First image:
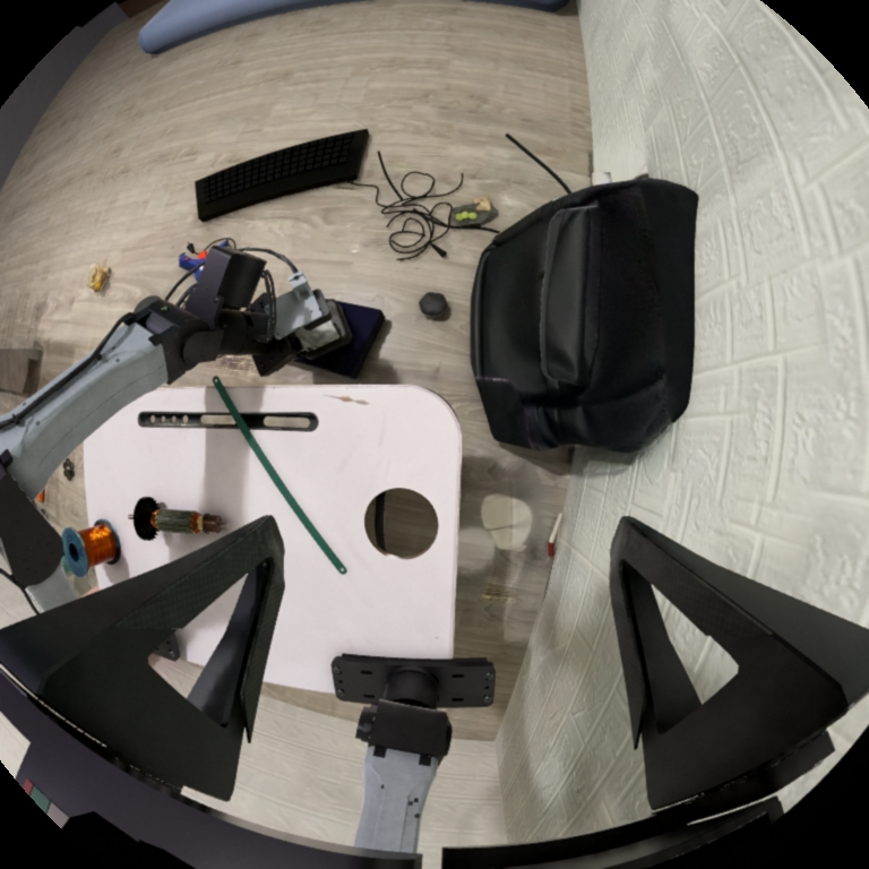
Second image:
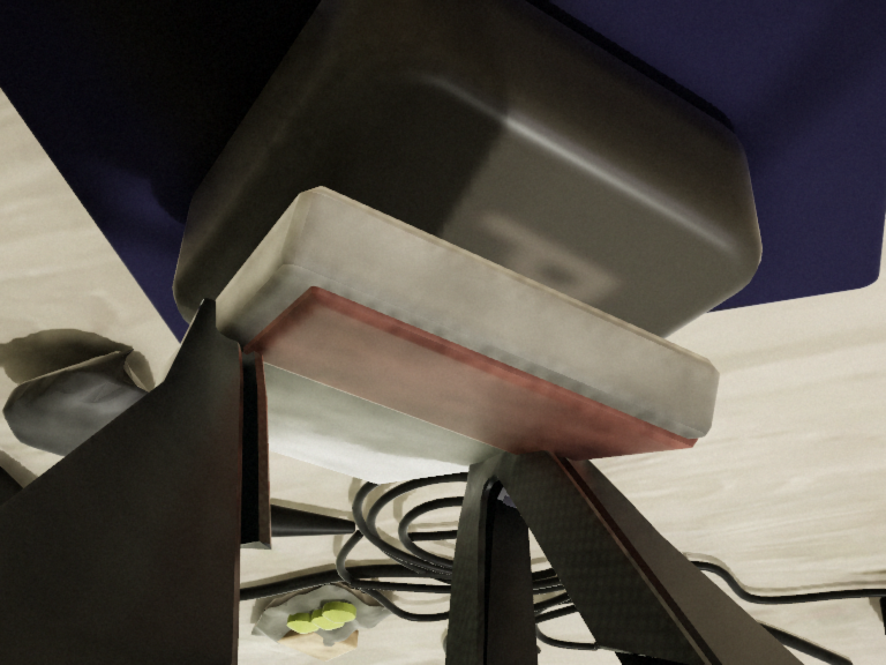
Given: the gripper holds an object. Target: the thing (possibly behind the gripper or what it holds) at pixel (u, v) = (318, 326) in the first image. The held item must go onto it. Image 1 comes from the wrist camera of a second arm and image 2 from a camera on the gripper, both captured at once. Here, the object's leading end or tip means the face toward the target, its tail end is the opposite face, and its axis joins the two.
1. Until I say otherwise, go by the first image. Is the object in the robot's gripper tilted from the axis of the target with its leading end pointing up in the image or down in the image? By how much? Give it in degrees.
7° down
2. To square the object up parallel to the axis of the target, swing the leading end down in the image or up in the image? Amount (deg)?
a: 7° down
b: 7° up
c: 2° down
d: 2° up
b
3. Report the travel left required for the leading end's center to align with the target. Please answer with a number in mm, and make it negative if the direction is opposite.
-10.6
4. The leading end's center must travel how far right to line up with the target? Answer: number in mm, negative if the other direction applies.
10.6
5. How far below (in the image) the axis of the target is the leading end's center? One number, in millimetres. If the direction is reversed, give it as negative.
27.3
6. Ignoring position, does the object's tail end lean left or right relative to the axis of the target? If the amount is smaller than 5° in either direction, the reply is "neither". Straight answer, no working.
right
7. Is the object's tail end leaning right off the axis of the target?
yes
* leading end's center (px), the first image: [304, 337]
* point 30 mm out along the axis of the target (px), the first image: [312, 321]
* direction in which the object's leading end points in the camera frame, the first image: [-0.27, 0.11, 0.96]
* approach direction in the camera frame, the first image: [0.04, -0.01, 1.00]
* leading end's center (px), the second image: [384, 360]
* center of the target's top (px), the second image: [450, 295]
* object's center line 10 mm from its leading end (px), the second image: [366, 428]
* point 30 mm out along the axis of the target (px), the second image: [439, 442]
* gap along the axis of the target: 33.2 mm
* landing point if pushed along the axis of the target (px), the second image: [404, 185]
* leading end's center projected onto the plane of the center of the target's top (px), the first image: [312, 342]
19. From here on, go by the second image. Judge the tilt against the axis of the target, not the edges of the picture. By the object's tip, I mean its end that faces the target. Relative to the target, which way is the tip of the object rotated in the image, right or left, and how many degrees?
Right, 9 degrees
